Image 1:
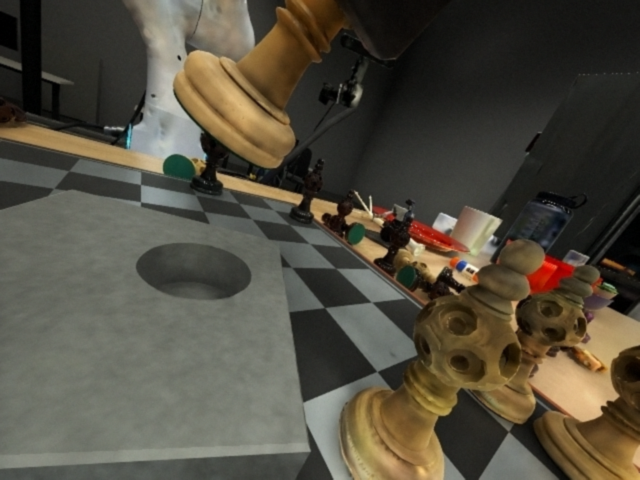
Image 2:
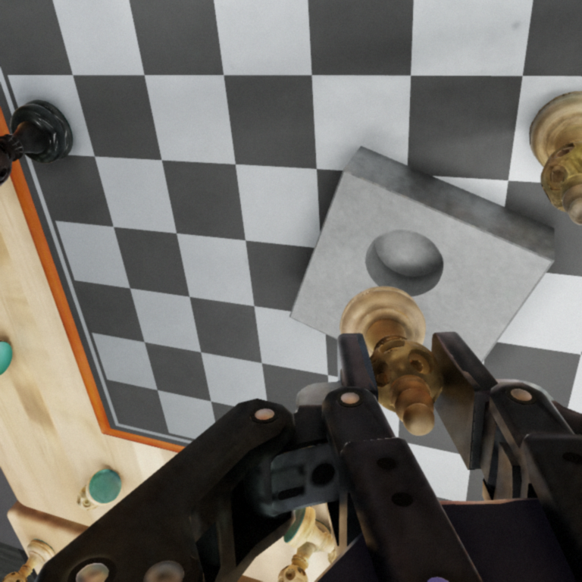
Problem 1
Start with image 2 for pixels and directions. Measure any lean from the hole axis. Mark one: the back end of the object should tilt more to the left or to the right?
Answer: left
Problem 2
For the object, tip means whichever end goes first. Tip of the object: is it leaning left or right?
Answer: Left.
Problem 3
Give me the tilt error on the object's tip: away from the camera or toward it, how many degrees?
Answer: Away from the camera, 20°
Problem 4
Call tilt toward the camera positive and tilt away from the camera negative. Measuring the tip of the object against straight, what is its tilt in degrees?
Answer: -20°
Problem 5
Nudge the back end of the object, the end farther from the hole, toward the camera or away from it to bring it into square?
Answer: Away from it
